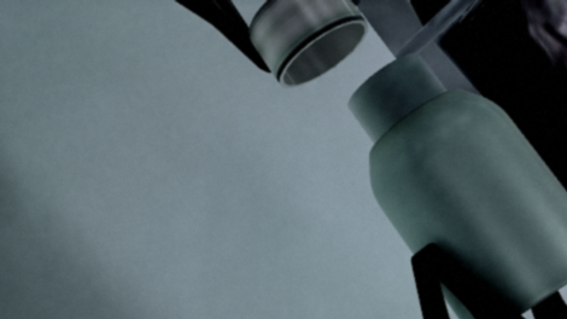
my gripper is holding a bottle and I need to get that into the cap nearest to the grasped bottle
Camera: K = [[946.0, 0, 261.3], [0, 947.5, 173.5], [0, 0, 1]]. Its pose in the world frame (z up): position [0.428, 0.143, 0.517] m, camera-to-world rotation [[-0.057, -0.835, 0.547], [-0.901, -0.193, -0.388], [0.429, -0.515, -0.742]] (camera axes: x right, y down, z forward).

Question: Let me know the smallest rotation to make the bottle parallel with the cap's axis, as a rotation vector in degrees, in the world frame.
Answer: [1, -1, 0]

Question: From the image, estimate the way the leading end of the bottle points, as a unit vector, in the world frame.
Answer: [0.85, 0.53, -0.02]

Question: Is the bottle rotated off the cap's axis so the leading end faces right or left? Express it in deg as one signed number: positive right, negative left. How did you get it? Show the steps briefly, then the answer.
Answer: Leading end at (384, 81)
50 mm back along its center line: (445, 165)
If it were straight, that would be at (444, 166)
The difference has a component of 2.0 px right
At about 2.19 px/mm, that's 2.0 / 2.19 = 0.9 mm
Its rear end leans asin(0.9 / 50) = 1° that way, so its leading end points left
Answer: -1

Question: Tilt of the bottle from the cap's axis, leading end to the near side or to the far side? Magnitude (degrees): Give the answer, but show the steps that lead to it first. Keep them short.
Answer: If it were straight, the bottle would be seen about 74° from end-on
It's seen about 74° from end-on
Its rear end leans 74 - 74 = 0°
Answer: 0°
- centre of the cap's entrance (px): (324, 54)
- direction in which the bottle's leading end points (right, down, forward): [-0.54, -0.80, 0.27]
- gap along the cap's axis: 27.8 mm
